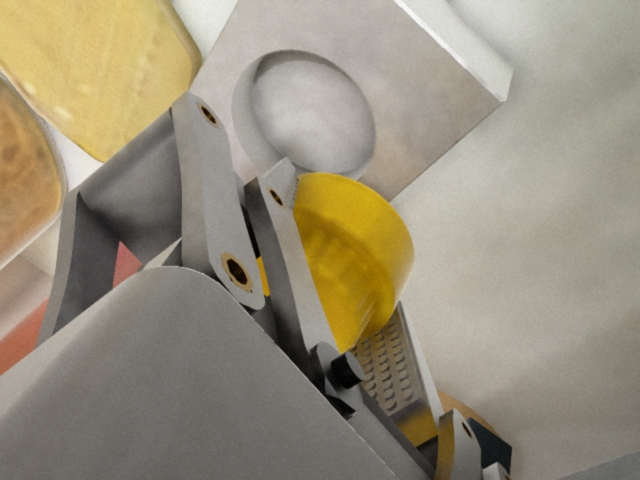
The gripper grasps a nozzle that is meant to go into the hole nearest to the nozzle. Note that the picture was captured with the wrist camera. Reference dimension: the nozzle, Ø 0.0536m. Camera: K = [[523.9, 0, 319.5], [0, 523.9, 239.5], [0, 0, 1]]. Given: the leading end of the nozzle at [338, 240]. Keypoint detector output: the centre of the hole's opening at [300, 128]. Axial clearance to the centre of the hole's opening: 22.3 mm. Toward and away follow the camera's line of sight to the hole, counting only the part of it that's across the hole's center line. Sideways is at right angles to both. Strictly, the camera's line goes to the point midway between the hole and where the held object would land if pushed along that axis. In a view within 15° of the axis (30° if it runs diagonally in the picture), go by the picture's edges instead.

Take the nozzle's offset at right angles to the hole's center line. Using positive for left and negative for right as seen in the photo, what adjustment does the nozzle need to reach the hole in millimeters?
+32.9 mm

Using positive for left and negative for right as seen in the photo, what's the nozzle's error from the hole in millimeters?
-32.9 mm

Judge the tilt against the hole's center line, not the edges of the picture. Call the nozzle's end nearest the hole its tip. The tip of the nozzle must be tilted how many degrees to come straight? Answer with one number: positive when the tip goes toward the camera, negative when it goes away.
-5°

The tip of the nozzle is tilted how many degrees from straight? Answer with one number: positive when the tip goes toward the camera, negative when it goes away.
+5°

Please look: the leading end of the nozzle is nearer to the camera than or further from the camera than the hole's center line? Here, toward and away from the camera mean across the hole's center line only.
Further
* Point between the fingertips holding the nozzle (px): [322, 256]
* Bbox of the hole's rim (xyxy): [231, 49, 375, 194]
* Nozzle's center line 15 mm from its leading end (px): [319, 268]
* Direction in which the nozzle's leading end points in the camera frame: [0.43, -0.60, 0.68]
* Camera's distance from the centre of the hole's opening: 18.8 cm
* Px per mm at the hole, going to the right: 2.9
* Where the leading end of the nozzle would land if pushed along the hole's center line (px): [358, 205]
